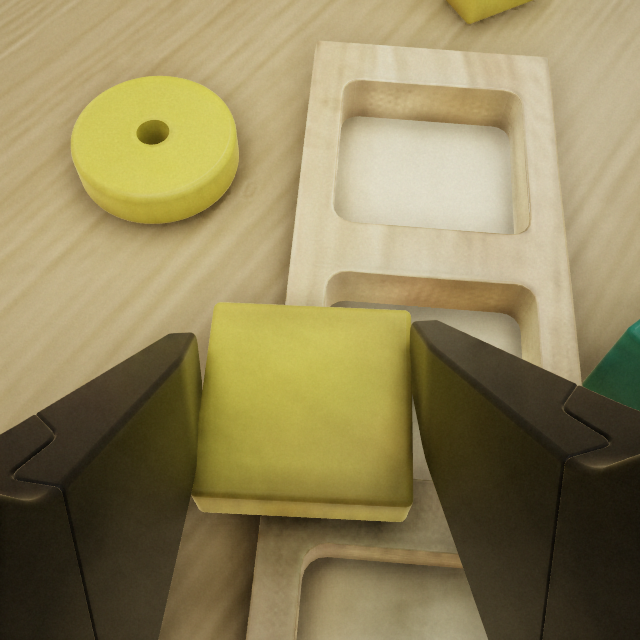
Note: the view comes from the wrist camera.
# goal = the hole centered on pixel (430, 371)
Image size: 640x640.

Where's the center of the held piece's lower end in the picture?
x=307, y=420
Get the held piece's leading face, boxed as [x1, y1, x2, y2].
[197, 330, 406, 524]
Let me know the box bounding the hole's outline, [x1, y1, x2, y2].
[308, 268, 550, 490]
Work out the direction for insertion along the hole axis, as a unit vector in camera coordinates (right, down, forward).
[-0.02, 0.48, 0.88]
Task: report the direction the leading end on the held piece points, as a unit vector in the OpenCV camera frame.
[0.00, 0.48, 0.88]
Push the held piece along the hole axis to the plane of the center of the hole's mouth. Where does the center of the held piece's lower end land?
x=307, y=432
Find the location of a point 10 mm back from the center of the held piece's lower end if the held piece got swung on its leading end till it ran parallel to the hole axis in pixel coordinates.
x=307, y=397
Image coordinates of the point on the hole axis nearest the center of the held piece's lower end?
x=435, y=357
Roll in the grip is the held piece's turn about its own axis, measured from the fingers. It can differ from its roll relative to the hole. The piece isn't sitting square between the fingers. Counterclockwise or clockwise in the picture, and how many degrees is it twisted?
Clockwise, 6°
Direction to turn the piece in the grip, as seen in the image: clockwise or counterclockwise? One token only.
counterclockwise
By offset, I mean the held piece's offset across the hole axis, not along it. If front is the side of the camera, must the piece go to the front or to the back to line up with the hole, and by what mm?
To the back, 16 mm.
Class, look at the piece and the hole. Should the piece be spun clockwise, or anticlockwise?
clockwise
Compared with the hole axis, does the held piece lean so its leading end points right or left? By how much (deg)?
right, 1°
